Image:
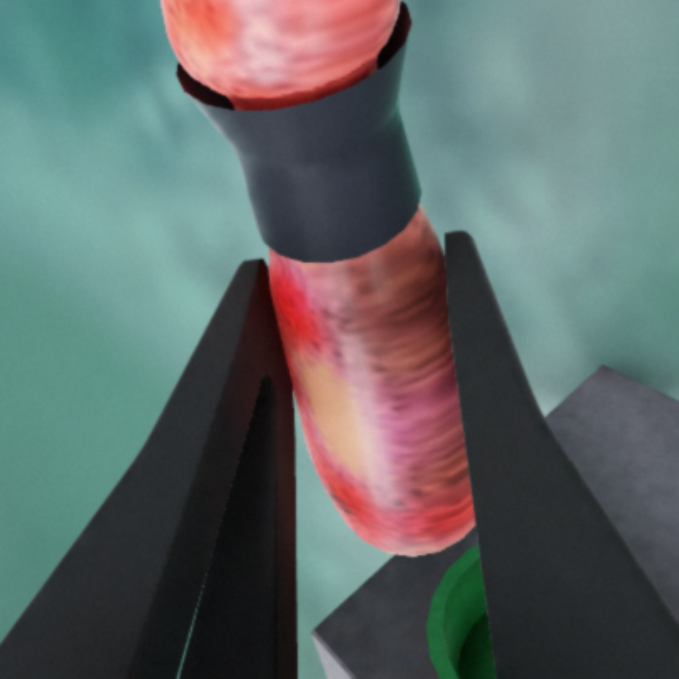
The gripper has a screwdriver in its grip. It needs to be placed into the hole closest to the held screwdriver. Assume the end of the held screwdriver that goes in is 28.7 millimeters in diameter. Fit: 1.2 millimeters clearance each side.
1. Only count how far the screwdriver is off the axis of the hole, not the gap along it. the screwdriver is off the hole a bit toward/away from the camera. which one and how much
away, 2.3 mm

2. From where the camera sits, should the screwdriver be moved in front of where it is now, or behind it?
in front

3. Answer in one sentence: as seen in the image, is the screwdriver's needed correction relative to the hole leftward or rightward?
Its needed correction is rightward.

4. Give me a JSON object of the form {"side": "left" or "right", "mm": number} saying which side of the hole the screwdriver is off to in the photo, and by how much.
{"side": "left", "mm": 12.4}

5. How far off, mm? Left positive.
12.4 mm

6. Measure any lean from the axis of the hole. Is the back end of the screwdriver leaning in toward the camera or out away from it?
toward

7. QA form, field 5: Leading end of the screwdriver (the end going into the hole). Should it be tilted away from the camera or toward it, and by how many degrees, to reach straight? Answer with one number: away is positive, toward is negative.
-12°

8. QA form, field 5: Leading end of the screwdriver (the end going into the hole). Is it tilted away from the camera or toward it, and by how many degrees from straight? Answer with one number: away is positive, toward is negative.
12°
